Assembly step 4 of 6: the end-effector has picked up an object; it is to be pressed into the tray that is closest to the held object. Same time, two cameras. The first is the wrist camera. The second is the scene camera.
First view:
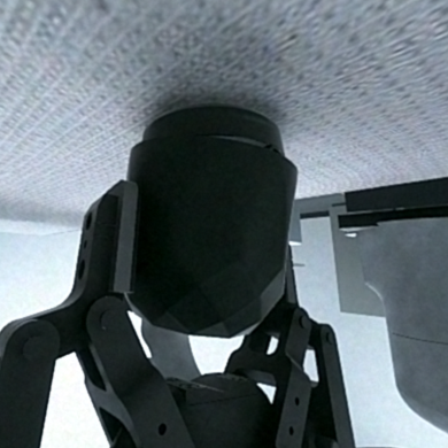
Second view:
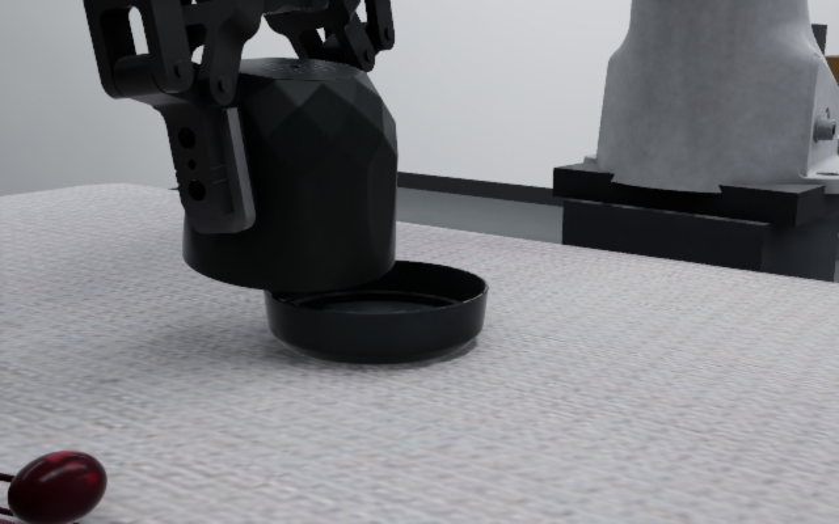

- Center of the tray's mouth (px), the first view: (210, 165)
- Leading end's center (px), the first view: (211, 168)
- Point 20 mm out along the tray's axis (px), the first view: (210, 199)
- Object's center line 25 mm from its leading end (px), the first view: (203, 222)
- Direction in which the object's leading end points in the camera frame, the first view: [0.15, -0.96, 0.23]
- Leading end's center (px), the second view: (290, 253)
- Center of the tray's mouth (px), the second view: (376, 284)
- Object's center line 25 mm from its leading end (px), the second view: (292, 185)
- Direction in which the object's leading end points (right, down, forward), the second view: [-0.07, 0.94, 0.33]
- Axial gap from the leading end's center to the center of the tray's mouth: 12.2 mm
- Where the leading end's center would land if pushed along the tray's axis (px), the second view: (290, 287)
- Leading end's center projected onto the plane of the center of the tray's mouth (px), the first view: (211, 143)
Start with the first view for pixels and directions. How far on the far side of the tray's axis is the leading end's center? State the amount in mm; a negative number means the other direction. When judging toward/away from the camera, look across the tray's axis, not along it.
-30.8
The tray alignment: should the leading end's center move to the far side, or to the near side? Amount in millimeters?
Far side, 30.8 mm
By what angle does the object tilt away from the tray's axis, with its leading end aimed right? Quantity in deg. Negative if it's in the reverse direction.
7
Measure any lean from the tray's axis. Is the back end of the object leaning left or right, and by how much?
Left, 7°
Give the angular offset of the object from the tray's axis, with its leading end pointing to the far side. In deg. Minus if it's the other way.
-2
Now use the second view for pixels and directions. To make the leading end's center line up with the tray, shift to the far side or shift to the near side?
Far side
